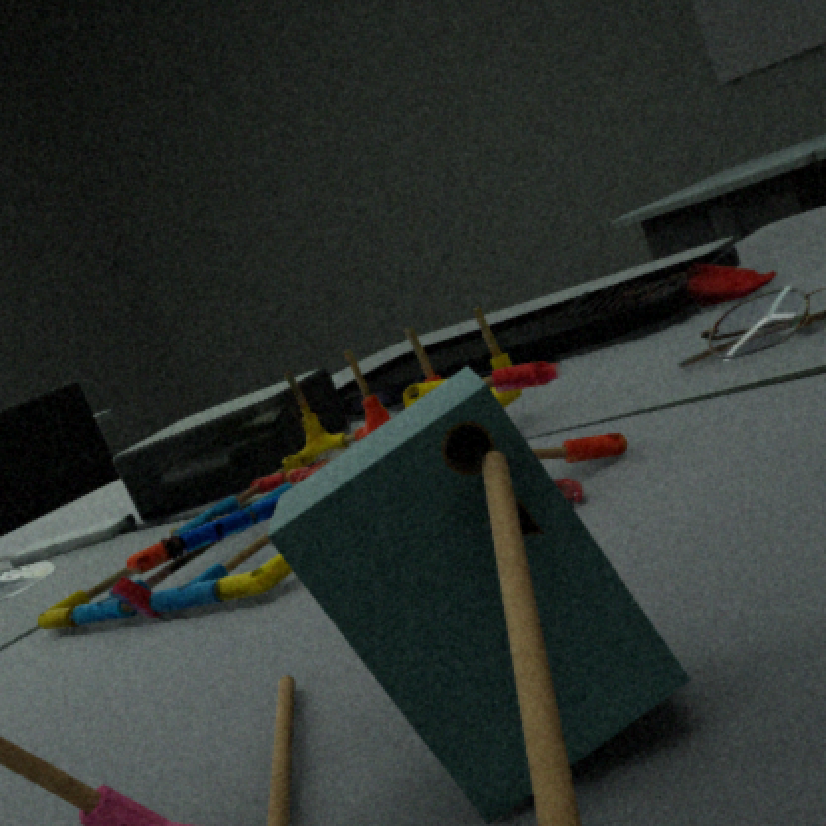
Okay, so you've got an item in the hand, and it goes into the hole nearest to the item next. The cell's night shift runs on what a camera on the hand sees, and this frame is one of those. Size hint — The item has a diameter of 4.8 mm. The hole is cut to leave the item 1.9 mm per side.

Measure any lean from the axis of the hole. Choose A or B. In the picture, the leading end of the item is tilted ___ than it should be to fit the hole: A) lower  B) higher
B

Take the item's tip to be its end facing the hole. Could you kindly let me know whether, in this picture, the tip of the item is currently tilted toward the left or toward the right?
The tip is tilted toward the right.

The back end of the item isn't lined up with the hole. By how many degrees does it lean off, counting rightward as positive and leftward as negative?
-2°

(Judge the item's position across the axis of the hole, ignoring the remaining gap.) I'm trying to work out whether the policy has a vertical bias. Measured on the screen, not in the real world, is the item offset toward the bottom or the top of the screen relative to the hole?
Bottom

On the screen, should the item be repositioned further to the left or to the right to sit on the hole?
It should be repositioned further to the left.
